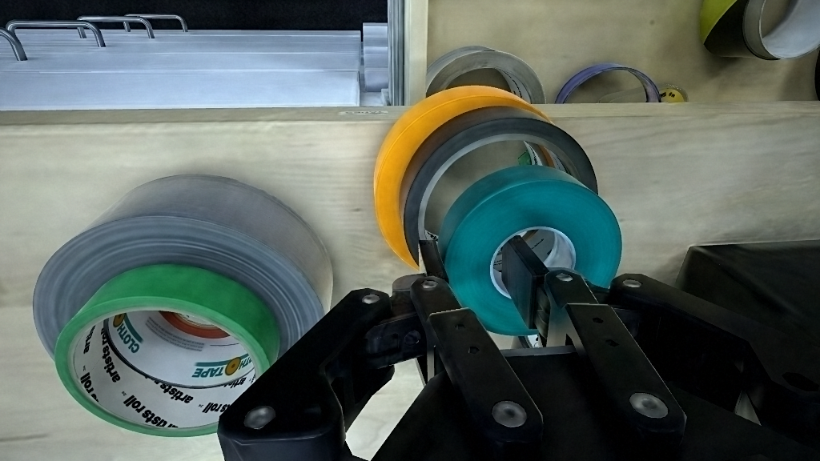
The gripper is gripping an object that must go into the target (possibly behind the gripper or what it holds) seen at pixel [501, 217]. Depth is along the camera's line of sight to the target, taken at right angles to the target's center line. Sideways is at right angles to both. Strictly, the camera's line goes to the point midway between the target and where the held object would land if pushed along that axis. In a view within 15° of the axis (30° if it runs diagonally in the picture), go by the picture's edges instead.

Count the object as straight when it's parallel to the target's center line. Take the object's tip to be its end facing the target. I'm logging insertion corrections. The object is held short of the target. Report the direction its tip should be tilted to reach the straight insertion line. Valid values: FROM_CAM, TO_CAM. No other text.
TO_CAM

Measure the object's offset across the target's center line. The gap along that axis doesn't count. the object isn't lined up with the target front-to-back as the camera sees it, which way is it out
back, away from the camera
